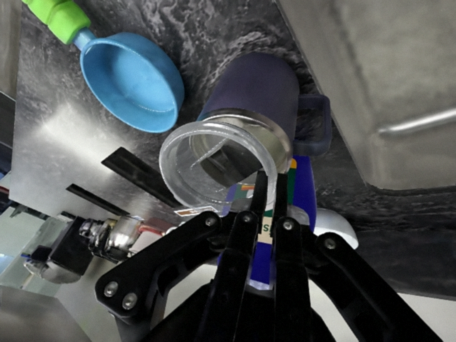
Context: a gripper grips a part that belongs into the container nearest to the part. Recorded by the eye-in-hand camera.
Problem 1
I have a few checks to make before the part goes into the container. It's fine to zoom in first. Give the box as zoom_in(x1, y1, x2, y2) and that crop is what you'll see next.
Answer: zoom_in(150, 30, 370, 250)
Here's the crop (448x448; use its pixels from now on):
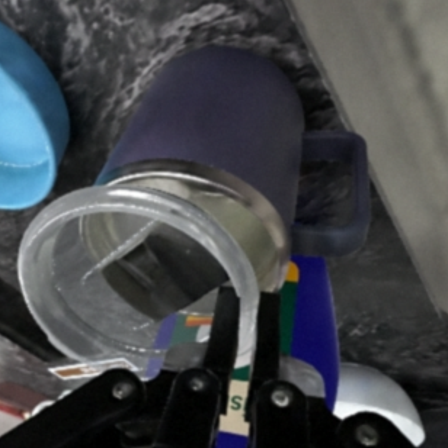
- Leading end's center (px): [143, 277]
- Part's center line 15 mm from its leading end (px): [133, 301]
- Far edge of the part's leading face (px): [123, 339]
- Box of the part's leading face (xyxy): [48, 183, 244, 346]
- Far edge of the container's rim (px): [158, 306]
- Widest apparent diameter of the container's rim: 199 px
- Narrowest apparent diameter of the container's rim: 126 px
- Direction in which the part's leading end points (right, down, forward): [0.21, -0.61, 0.76]
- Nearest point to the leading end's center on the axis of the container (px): [167, 291]
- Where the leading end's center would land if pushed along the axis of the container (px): [155, 244]

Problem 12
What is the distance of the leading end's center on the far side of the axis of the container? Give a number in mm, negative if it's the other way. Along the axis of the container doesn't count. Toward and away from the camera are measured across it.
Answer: -4.3

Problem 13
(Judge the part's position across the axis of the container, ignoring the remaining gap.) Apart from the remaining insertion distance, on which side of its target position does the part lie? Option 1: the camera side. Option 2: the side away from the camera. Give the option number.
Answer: 1

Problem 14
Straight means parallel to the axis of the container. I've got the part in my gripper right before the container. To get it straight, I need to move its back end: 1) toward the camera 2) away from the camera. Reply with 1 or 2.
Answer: 2
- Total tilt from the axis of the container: 16 degrees
